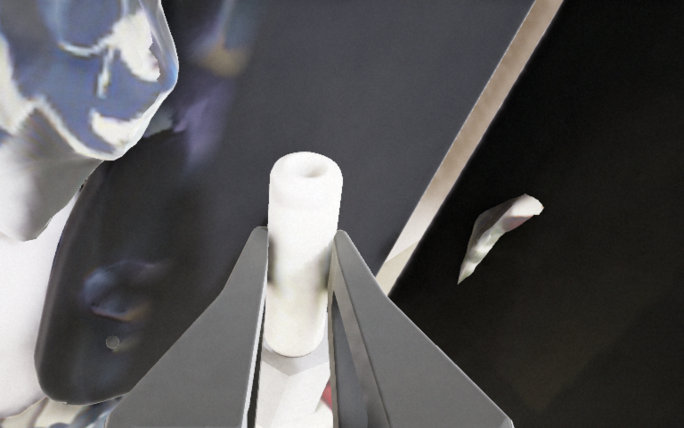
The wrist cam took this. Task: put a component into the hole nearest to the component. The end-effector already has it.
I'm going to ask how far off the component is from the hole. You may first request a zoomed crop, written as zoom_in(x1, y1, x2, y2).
zoom_in(180, 168, 440, 428)
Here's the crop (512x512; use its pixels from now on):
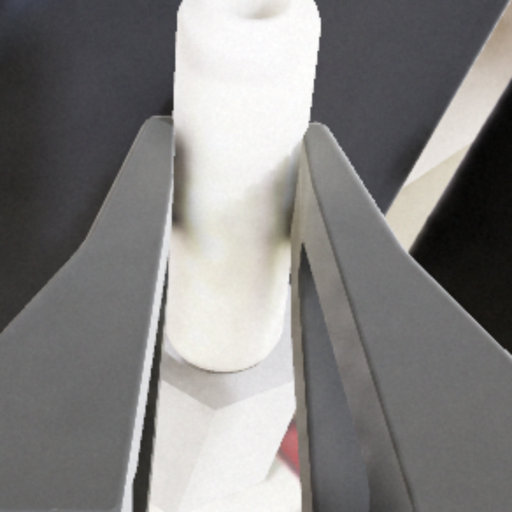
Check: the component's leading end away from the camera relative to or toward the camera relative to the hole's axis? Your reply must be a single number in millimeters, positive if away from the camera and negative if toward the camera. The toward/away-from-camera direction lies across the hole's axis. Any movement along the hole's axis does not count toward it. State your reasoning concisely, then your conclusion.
Leading end at (222, 335), hole at (212, 320)
Gap along the axis ≈ 2.5 mm
Pushed straight in, it lands at (218, 346)
Its miss has a component of 22.6 px toward the camera
Scale that way ≈ 5.42 px/mm
Offset = 22.6 / 5.42 = 4.2 mm
So: -4.2
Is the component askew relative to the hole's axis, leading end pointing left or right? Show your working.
Leading end at (222, 335)
50 mm back along its center line: (246, 53)
If it were straight, that would be at (322, 63)
The difference has a component of 74.4 px left
At about 8.6 px/mm, that's 74.4 / 8.6 = 8.7 mm
Its rear end leans asin(8.7 / 50) = 10° that way, so its leading end points right
So: right
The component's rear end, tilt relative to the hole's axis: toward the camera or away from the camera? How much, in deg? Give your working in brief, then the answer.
If it were straight, the component would be seen about 42° from end-on
It's seen about 40° from end-on
Its rear end leans 42 - 40 = 2° toward the camera, so its leading end points away from the camera
So: 2° toward
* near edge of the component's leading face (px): (208, 375)
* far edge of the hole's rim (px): (229, 275)
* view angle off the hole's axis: 42°
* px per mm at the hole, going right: 7.1
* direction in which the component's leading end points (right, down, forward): [-0.10, 0.76, 0.64]
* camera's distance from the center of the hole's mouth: 20.5 cm
